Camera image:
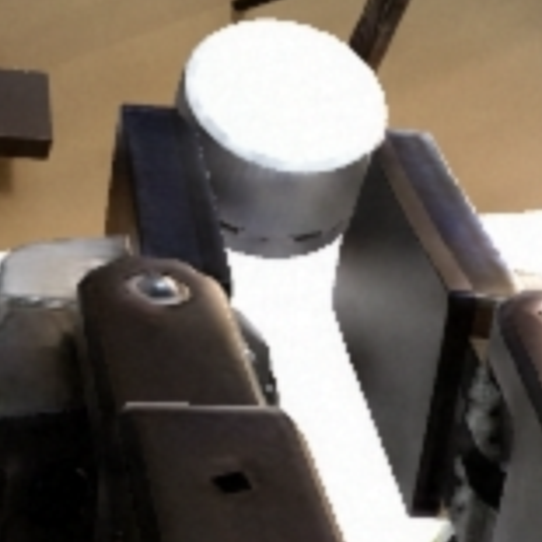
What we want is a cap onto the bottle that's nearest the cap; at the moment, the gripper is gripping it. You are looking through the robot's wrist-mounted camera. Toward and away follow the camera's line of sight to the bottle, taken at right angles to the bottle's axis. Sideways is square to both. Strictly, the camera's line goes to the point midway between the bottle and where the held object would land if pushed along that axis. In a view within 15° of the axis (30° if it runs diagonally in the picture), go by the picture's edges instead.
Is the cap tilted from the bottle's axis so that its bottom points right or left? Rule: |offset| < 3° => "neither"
Right

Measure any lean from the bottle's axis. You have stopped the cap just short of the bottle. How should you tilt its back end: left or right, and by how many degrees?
Right, 4°

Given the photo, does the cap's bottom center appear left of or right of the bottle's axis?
Left

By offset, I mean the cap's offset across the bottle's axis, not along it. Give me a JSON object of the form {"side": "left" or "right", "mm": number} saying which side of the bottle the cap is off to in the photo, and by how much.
{"side": "left", "mm": 3.0}

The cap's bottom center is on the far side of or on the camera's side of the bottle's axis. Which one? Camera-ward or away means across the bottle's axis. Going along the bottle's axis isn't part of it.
Camera's side

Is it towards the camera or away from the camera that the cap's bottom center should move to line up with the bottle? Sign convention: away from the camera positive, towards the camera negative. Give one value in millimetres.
2.2
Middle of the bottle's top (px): (207, 352)
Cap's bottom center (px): (258, 177)
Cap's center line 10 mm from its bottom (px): (277, 116)
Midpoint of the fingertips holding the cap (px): (260, 204)
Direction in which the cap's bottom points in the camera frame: [-0.09, 0.70, 0.71]
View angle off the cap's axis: 40°
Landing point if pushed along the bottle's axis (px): (179, 355)
